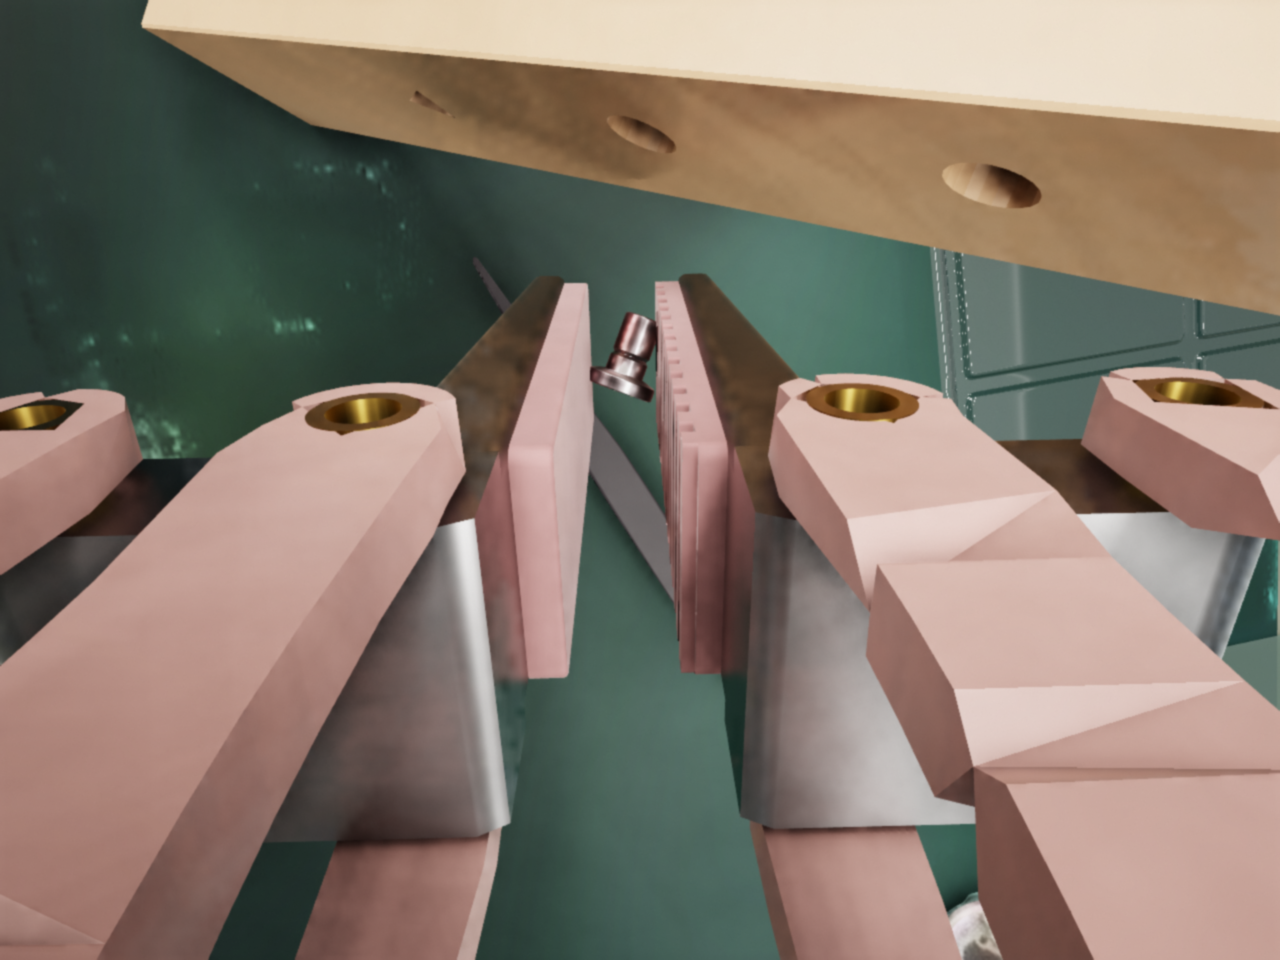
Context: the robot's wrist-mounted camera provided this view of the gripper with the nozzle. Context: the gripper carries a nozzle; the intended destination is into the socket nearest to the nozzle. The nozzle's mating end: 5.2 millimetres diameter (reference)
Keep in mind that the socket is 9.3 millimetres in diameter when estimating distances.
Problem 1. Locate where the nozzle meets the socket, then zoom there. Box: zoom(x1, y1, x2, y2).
zoom(480, 70, 860, 450)
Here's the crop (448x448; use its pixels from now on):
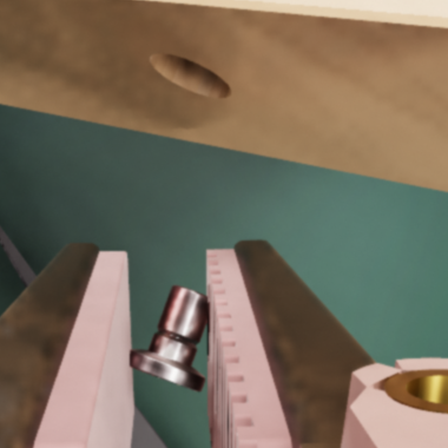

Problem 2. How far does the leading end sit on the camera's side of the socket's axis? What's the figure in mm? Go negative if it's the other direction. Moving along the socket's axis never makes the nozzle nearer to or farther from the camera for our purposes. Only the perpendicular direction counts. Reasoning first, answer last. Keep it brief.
Leading end at (193, 292), socket at (190, 76)
Gap along the axis ≈ 20.7 mm
Pushed straight in, it lands at (262, 115)
Its miss has a component of 7.1 px further from the camera
Scale that way ≈ 2.87 px/mm
Offset = 7.1 / 2.87 = 2.5 mm
Answer: -2.5

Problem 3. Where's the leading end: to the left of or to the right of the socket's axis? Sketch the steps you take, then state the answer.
Leading end at (193, 292), socket at (190, 76)
Gap along the axis ≈ 20.7 mm
Pushed straight in, it lands at (262, 115)
Its miss has a component of 81.1 px to the right
Scale that way ≈ 9.26 px/mm
Offset = 81.1 / 9.26 = 8.8 mm
Answer: Right

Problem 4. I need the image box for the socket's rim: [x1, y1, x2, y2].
[150, 53, 231, 98]

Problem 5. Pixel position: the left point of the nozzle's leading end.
(172, 284)

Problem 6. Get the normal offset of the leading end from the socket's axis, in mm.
9.1 mm
